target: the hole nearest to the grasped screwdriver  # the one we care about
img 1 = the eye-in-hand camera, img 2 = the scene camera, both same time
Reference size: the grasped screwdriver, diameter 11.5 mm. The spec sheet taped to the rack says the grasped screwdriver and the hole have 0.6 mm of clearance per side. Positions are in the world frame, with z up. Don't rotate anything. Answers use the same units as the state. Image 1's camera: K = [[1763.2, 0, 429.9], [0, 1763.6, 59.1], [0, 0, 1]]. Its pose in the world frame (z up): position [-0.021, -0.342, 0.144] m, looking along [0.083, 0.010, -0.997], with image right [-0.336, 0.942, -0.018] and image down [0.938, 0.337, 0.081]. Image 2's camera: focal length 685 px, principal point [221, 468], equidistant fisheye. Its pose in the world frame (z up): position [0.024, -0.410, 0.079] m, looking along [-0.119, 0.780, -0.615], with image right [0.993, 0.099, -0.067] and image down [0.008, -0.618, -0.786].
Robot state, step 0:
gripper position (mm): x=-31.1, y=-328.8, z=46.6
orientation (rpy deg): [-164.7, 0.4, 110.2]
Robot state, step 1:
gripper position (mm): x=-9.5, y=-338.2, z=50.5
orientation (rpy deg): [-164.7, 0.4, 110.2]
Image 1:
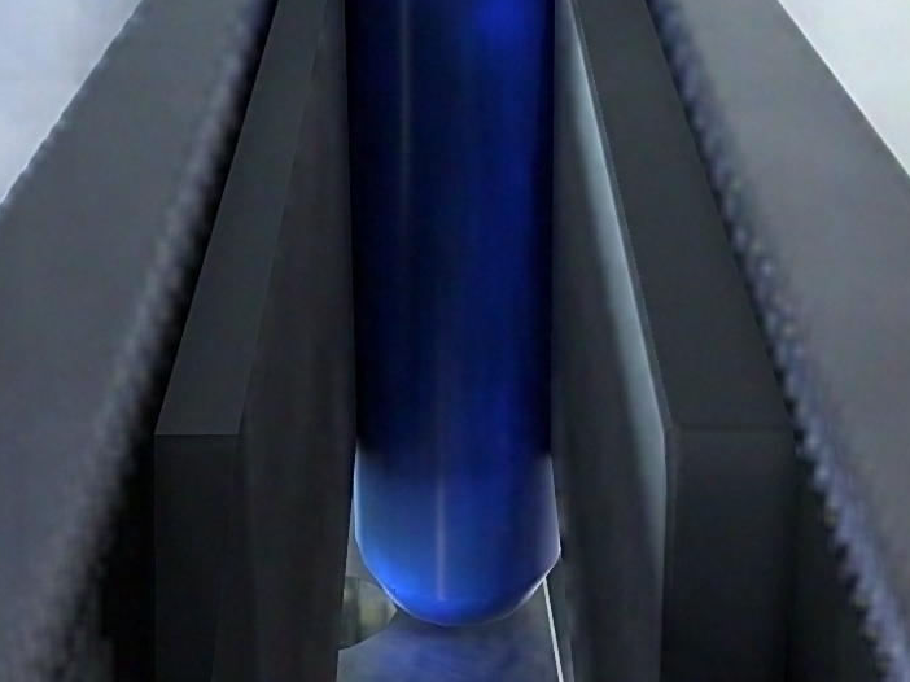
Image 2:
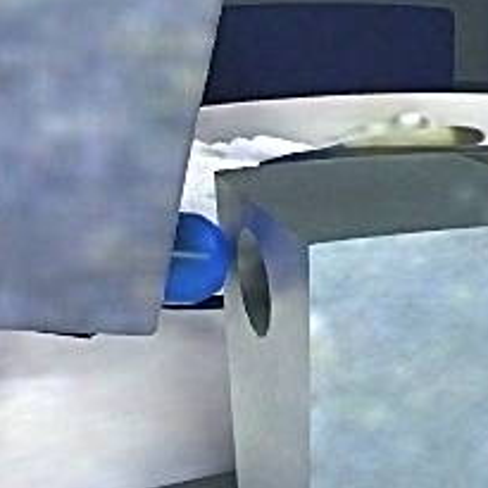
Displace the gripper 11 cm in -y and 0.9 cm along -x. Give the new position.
x=-18.5, y=-448.2, z=50.5
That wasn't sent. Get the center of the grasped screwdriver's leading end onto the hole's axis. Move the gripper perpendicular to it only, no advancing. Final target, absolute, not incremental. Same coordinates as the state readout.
x=-6.0, y=-347.4, z=51.0
